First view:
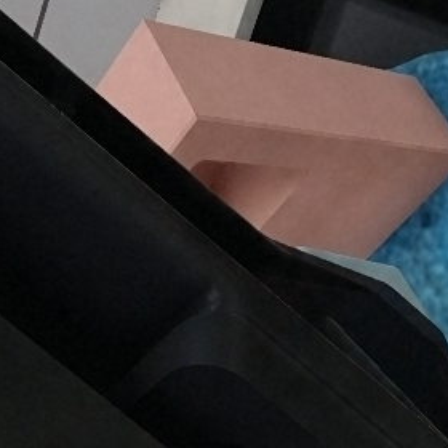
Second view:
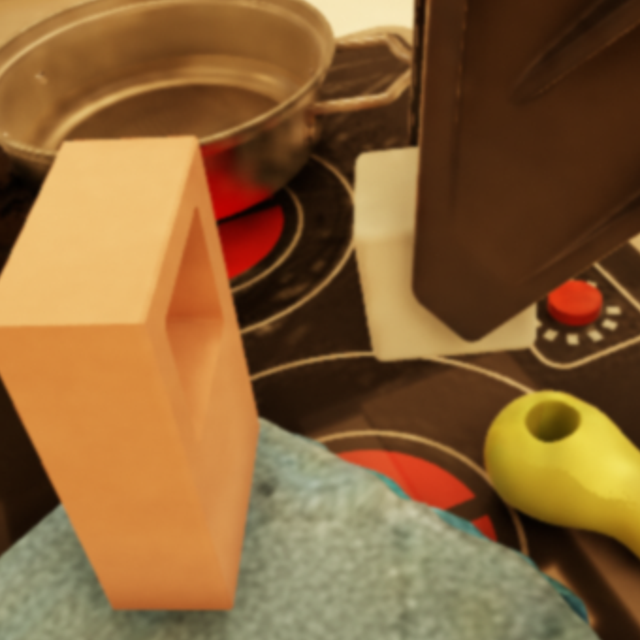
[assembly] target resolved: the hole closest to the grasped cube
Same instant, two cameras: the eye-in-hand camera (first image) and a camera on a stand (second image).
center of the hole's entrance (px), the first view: (214, 217)
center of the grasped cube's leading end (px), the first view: (296, 304)
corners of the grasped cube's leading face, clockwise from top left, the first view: (297, 238), (398, 262), (295, 360), (189, 348)
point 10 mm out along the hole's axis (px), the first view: (239, 265)
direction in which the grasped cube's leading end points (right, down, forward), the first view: [-0.37, -0.71, 0.60]
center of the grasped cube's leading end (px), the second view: (364, 256)
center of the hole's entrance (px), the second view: (197, 323)
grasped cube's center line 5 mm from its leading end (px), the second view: (397, 252)
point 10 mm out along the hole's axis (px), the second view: (264, 322)
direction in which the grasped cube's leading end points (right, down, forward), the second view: [-0.99, 0.10, 0.12]
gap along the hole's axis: 2.47 cm
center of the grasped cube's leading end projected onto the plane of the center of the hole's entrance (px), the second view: (203, 260)
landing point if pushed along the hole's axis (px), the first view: (226, 177)

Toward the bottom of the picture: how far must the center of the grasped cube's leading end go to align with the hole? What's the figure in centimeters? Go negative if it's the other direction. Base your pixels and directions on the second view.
0.95

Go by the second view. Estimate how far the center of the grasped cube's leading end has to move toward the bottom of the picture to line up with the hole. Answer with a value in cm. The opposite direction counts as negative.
0.95

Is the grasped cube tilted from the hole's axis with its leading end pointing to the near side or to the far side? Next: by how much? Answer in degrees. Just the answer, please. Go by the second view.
far side, 1°

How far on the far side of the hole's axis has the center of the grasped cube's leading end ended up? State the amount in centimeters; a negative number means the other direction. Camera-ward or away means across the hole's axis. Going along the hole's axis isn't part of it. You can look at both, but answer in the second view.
0.43

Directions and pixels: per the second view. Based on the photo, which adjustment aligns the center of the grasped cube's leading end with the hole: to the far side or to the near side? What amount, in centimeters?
near side, 0.43 cm

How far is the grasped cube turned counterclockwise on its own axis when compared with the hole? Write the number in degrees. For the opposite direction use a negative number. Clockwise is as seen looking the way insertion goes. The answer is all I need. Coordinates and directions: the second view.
-6

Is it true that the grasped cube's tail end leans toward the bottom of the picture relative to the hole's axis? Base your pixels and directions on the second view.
no

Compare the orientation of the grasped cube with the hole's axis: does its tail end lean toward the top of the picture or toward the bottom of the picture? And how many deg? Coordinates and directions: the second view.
up, 5°

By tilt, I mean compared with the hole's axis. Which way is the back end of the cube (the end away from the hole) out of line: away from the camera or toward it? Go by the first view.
Toward it
